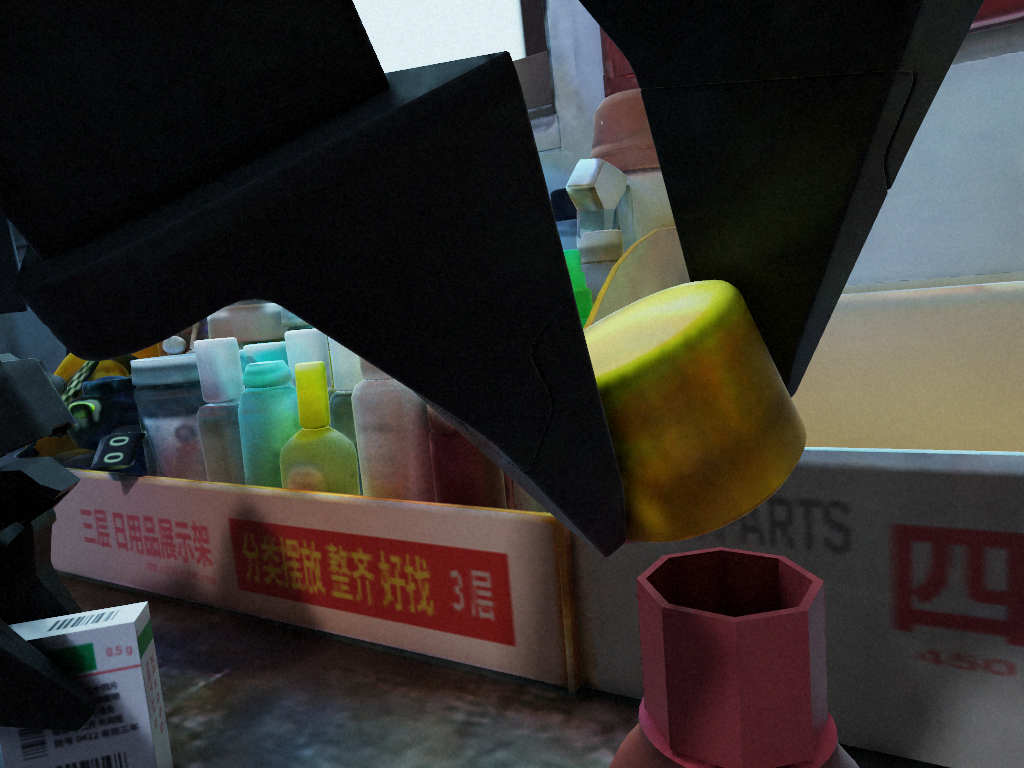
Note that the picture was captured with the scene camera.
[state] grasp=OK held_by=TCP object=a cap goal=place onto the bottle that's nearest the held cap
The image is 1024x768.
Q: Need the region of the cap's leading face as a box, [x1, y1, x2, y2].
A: [604, 417, 807, 549]
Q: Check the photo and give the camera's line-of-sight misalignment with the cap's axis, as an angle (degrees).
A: 62
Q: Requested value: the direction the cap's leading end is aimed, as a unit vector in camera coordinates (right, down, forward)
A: [0.50, 0.83, 0.24]
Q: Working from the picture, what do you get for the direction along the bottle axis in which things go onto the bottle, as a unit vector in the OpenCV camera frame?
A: [0.08, 0.99, 0.11]
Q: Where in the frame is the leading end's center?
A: [699, 478]
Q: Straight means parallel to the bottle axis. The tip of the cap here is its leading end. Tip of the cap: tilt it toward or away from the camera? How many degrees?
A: Toward, 16°
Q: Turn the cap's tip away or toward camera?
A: toward
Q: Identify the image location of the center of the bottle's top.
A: [727, 579]
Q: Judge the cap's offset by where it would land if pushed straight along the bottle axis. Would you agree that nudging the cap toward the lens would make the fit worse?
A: Yes
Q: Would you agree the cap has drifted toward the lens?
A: Yes
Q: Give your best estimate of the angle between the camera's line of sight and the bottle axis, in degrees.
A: 67
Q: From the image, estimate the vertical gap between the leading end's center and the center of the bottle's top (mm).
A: 18
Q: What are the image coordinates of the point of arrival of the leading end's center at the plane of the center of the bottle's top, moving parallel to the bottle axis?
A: [705, 586]
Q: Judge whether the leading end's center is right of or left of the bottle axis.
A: Left
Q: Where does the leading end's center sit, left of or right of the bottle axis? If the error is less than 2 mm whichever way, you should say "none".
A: Left
